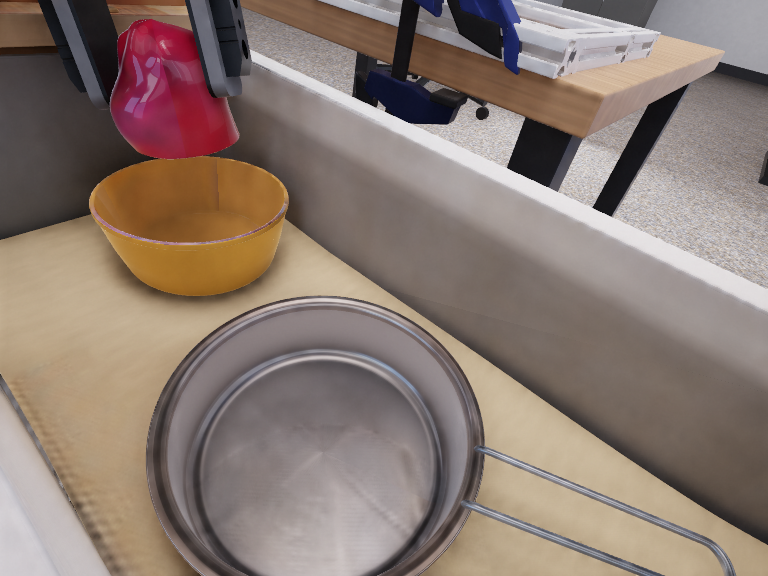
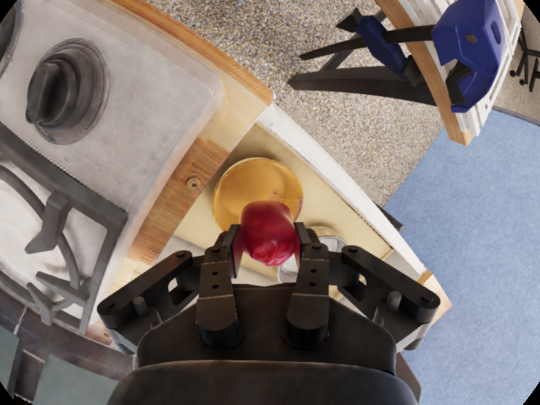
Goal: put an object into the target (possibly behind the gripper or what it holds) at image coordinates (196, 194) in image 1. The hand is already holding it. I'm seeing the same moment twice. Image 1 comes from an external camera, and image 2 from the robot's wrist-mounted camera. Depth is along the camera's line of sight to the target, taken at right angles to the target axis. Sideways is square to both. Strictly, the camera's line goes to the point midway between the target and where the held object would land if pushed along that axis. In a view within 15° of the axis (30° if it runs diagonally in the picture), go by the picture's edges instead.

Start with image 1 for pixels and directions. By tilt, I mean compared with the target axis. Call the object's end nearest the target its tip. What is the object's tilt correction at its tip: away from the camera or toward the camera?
The tip needs 3° away from the camera.
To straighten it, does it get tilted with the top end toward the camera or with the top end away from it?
Top toward
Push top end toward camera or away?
toward
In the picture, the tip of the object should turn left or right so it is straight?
left
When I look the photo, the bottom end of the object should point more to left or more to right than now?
left
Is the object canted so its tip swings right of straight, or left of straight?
Right
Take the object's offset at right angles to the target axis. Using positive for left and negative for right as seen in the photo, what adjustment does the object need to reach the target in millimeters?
-1.0 mm
